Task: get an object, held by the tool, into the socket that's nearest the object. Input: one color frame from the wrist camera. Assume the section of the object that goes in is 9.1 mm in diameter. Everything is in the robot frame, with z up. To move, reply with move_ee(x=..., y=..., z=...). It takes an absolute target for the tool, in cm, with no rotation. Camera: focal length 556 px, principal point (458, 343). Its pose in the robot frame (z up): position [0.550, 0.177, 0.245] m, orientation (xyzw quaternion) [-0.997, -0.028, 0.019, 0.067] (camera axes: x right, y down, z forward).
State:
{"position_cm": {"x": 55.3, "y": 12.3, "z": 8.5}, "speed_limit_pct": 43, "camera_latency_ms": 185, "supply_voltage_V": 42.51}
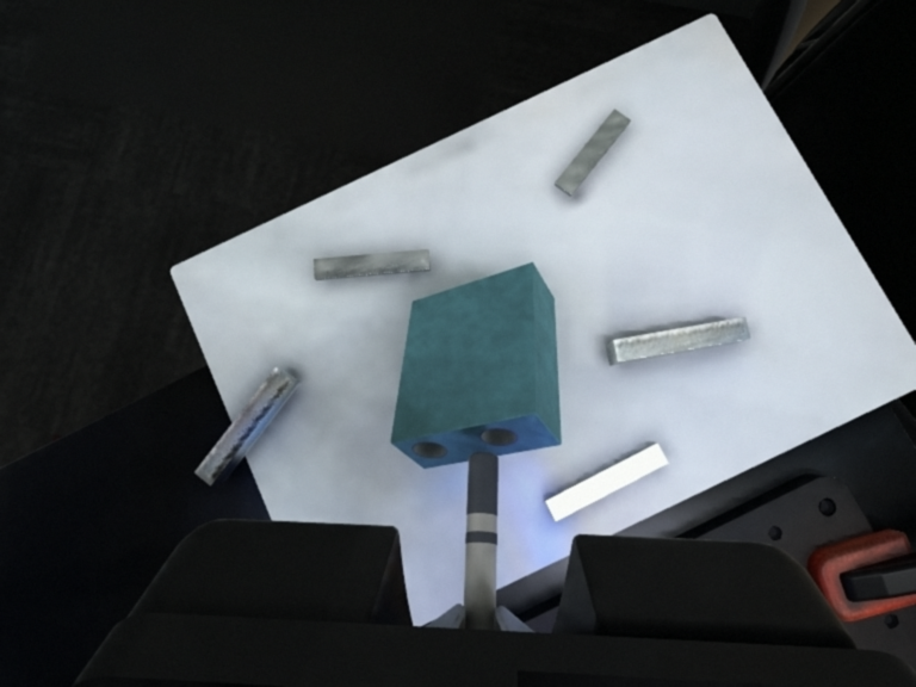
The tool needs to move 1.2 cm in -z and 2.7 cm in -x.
move_ee(x=52.6, y=12.3, z=7.3)

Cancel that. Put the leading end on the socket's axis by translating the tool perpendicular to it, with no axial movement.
move_ee(x=55.8, y=12.3, z=8.5)

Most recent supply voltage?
42.51 V
